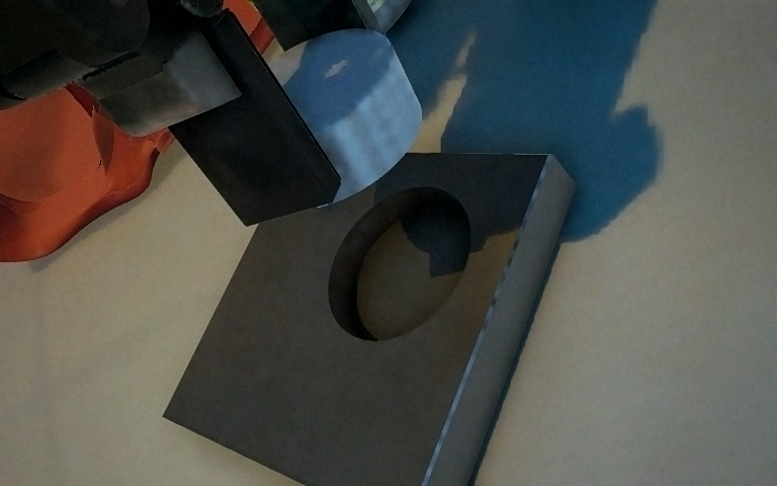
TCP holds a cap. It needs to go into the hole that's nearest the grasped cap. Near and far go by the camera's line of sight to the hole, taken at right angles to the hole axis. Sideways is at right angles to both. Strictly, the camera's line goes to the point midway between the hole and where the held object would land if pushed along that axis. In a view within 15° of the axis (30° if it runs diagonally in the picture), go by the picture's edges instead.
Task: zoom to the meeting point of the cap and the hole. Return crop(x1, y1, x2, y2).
crop(170, 0, 620, 450)
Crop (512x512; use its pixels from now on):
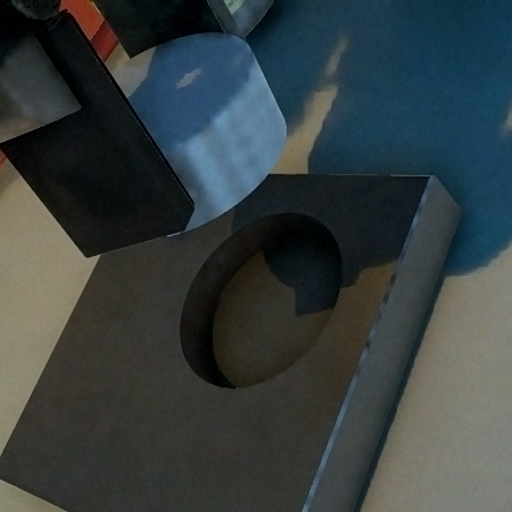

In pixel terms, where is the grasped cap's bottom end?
(189, 164)

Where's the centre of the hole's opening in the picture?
(256, 296)

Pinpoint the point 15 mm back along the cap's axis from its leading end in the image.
(151, 100)

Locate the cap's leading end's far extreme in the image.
(147, 132)

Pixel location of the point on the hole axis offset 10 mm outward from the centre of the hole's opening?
(228, 273)

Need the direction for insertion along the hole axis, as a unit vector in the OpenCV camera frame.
[0.57, 0.47, 0.67]

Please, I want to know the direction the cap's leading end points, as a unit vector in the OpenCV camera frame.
[0.40, 0.67, 0.63]

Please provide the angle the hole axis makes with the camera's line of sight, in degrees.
46.6°

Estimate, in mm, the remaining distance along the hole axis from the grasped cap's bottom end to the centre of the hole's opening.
30.5 mm

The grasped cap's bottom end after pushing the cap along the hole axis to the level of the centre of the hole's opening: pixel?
(278, 244)

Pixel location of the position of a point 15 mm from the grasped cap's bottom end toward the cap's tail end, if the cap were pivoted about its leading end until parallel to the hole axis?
(136, 116)

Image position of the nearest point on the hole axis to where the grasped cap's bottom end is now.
(162, 220)

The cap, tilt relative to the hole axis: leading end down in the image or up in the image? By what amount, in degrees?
Down, 15.1°

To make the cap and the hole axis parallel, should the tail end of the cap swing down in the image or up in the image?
Down

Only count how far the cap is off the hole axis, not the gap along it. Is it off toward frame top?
Yes

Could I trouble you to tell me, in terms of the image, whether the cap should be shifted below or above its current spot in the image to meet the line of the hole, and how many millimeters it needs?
Below, 11.2 mm
